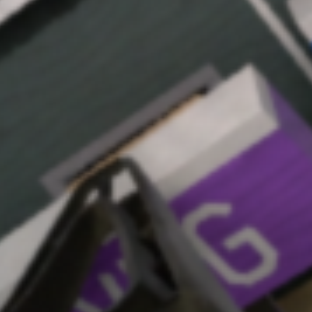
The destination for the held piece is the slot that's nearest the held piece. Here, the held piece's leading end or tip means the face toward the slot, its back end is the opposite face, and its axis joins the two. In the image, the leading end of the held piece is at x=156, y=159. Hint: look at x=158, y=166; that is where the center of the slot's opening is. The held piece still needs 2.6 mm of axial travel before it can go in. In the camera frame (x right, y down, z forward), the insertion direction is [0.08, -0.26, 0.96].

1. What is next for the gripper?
Tilt the held piece's back end 7° nearer to the camera, pivoting on its leading end. Turn it 3° clockwise, as seen from its back end. Move the held piece 3.3 mm further from the camera. Then guide it straight in.
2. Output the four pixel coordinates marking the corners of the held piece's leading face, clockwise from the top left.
x=72, y=181, x=199, y=90, x=245, y=137, x=117, y=224
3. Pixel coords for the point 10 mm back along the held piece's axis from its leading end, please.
x=158, y=187
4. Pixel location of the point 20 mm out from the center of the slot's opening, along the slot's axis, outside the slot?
x=159, y=213
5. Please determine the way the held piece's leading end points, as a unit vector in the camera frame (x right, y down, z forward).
[0.06, -0.38, 0.92]
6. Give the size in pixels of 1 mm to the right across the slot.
4.3
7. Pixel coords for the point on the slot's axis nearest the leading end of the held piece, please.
x=158, y=172
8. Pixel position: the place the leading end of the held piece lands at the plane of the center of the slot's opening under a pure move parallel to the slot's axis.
x=156, y=154
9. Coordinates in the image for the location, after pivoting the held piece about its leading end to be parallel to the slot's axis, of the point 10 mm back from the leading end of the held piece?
x=157, y=182
